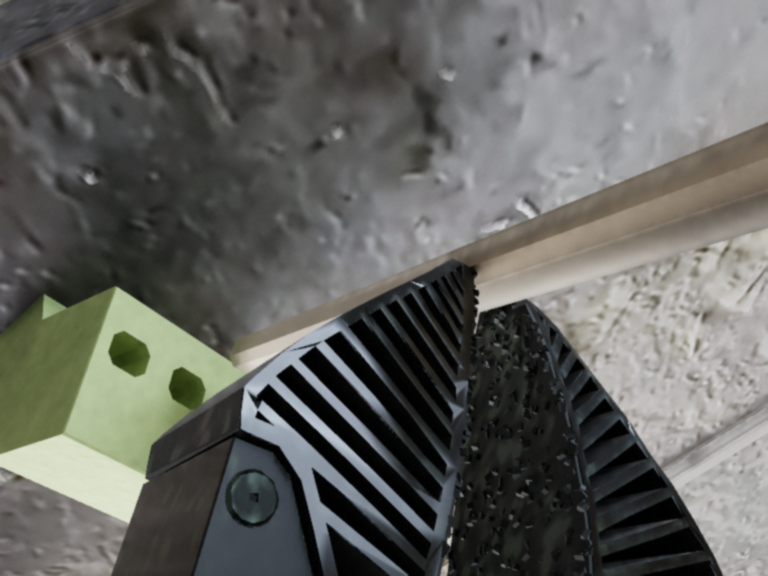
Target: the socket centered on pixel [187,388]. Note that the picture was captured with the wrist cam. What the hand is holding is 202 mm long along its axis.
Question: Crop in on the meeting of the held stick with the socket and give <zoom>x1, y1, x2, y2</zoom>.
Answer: <zoom>130, 230, 450, 550</zoom>
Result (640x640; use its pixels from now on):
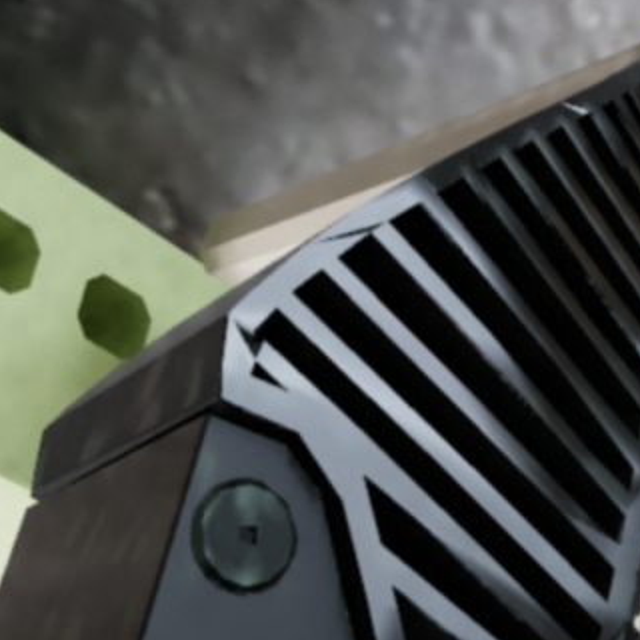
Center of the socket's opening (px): (115,317)
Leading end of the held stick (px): (240,253)
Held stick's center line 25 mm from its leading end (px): (319,225)
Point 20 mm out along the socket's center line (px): (224,281)
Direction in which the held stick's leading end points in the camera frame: [-0.50, 0.20, 0.85]
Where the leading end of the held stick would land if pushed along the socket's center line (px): (141,287)
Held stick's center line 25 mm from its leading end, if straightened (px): (390,202)
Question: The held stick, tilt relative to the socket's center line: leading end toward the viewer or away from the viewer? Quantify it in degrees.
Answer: Away, 26 deg
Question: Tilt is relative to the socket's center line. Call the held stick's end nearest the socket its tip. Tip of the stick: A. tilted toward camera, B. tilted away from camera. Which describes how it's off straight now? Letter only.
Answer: B
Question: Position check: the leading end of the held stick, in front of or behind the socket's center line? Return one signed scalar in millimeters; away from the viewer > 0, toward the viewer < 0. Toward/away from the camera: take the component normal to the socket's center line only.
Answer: 6.2
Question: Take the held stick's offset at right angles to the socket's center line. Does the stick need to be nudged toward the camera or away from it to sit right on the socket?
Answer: Toward it
